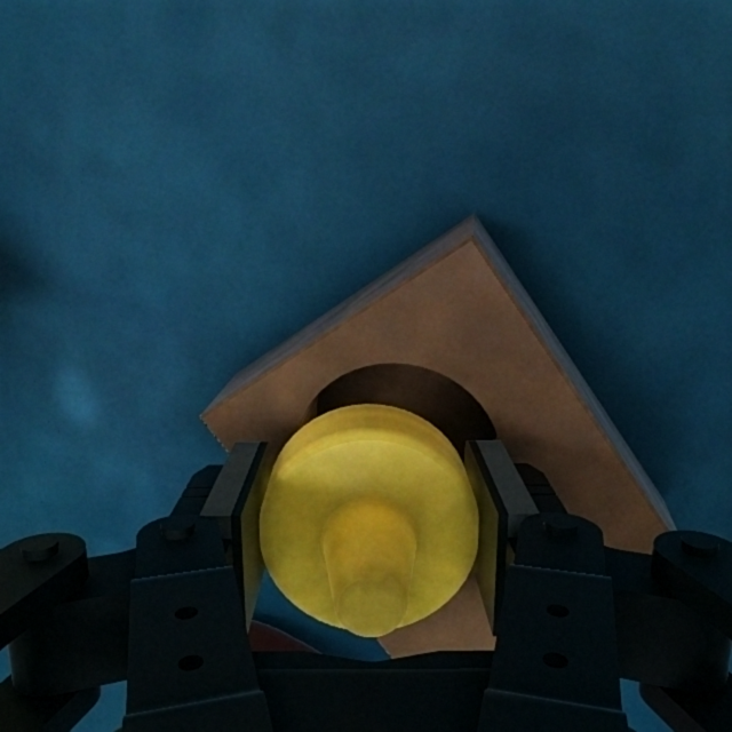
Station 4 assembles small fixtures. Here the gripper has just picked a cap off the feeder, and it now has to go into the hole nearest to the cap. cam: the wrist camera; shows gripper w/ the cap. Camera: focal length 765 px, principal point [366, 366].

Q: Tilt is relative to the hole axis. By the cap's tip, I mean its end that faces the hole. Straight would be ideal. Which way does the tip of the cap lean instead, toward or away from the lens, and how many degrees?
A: Away from the lens, 7.1°
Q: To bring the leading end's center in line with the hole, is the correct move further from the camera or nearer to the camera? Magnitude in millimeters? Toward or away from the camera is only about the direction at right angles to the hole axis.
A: 4 mm nearer
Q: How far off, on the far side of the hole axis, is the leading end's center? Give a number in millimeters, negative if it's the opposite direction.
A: +4
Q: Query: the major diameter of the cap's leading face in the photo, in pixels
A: 201
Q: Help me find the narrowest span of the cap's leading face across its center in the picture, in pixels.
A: 185
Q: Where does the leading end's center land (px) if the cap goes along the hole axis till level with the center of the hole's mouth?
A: [376, 471]
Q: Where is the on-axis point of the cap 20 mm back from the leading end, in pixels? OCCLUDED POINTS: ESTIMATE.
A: [369, 546]
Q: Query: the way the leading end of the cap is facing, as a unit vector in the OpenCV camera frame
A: [0.00, -0.25, 0.97]
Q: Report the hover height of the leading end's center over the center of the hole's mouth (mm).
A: 12
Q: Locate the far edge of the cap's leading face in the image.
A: [348, 587]
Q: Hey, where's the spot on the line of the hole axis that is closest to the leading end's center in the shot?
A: [390, 487]
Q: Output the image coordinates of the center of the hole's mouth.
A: [396, 460]
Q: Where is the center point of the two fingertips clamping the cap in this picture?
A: [368, 495]
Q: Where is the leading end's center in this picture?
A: [368, 499]
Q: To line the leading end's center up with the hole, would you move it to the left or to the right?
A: right
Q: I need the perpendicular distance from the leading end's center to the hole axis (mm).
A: 5
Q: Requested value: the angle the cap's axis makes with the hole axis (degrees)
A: 10.0
